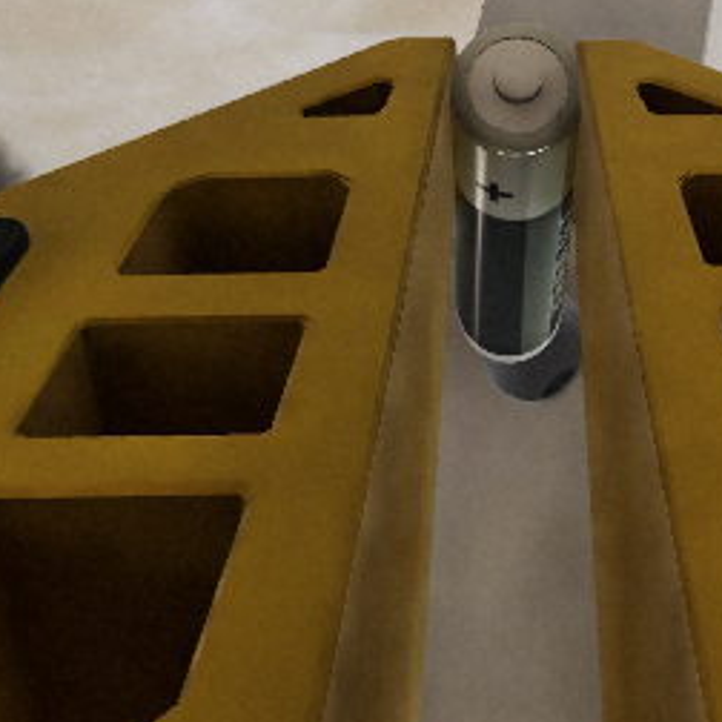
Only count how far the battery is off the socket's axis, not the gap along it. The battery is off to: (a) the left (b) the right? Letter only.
b
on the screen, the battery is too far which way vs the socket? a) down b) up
a
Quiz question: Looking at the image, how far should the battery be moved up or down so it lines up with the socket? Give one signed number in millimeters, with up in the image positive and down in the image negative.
+2 mm
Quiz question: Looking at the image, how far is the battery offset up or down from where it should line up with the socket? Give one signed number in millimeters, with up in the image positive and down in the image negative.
-2 mm
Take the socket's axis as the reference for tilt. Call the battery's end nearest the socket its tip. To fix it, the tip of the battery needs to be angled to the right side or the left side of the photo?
It needs to be angled to the right side.
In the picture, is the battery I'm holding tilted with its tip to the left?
Yes
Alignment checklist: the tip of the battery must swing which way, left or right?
right
